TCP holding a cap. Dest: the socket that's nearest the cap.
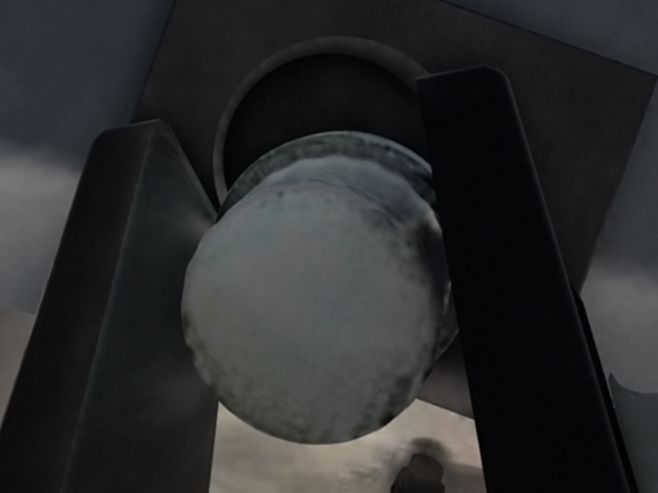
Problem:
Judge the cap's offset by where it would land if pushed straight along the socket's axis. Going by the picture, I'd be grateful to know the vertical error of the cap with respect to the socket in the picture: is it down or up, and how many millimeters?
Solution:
Down, 9.3 mm
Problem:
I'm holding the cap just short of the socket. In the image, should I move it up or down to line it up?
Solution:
up
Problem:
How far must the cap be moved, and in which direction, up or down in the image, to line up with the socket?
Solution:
9.3 mm up
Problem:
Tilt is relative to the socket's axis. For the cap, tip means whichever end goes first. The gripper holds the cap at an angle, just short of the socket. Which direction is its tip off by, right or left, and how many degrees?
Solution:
Right, 11.6 degrees
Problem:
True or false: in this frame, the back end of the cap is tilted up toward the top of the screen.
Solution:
False
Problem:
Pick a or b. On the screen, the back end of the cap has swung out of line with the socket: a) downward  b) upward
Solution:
a
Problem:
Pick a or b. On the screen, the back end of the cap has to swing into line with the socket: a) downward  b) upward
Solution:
b
